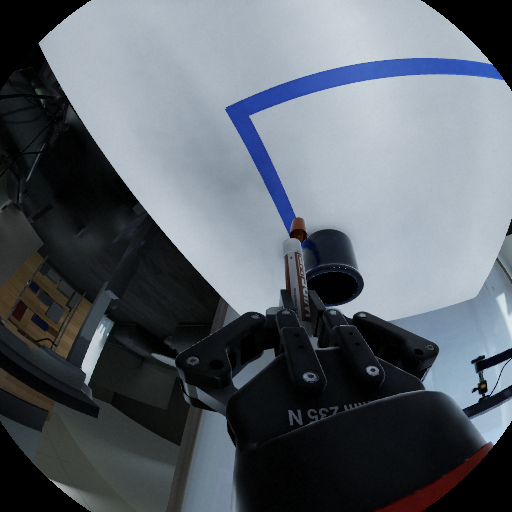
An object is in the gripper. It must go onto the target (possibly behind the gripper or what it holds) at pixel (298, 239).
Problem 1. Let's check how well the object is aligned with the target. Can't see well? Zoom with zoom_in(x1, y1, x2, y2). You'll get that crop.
zoom_in(230, 200, 330, 300)
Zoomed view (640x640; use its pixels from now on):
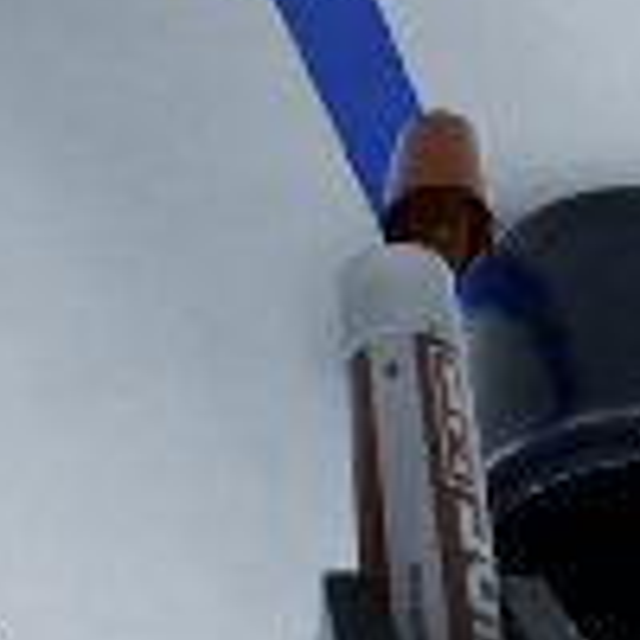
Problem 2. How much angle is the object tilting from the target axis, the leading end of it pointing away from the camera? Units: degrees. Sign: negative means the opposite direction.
-5
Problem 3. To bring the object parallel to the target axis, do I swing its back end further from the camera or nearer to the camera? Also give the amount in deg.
5 degrees nearer
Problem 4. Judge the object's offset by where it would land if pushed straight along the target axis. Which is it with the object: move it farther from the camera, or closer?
Move it farther from the camera, 5 mm.
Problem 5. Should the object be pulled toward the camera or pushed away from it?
pushed
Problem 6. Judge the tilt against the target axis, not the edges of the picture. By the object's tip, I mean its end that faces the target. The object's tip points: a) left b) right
a
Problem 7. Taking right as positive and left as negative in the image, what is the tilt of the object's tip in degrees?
-8°
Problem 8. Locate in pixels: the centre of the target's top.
(437, 251)
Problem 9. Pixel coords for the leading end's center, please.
(393, 284)
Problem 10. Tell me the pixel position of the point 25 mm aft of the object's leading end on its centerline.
(409, 417)
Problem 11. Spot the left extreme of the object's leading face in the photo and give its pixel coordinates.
(333, 288)
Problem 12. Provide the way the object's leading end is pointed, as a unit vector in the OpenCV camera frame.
[0.02, -0.77, 0.64]
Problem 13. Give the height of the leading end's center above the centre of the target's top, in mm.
13
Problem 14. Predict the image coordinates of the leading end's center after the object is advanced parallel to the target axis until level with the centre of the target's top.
(396, 227)
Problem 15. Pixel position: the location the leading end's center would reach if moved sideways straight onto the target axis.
(436, 309)
